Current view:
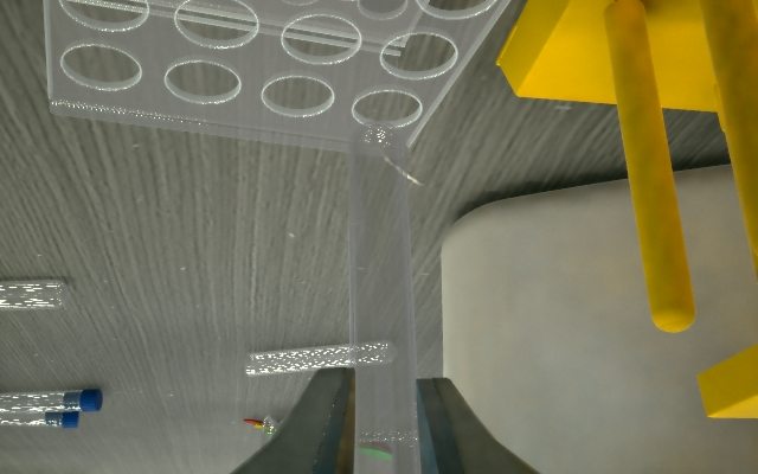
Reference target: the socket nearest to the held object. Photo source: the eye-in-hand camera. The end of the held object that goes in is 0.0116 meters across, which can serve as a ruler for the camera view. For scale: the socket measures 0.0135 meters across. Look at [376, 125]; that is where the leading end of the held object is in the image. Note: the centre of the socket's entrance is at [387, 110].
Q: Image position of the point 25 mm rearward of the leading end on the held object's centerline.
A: [379, 235]
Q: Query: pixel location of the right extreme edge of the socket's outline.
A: [420, 109]
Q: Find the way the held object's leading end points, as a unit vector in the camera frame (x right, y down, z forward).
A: [-0.03, -0.89, 0.45]
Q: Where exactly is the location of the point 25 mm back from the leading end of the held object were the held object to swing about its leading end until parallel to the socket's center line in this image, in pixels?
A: [380, 237]
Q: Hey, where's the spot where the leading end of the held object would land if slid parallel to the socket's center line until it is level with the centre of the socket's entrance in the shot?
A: [375, 111]
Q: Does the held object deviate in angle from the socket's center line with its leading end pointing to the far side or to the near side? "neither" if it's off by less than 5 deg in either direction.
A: neither
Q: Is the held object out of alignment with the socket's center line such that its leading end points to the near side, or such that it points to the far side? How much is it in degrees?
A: 2.8 deg to the far side
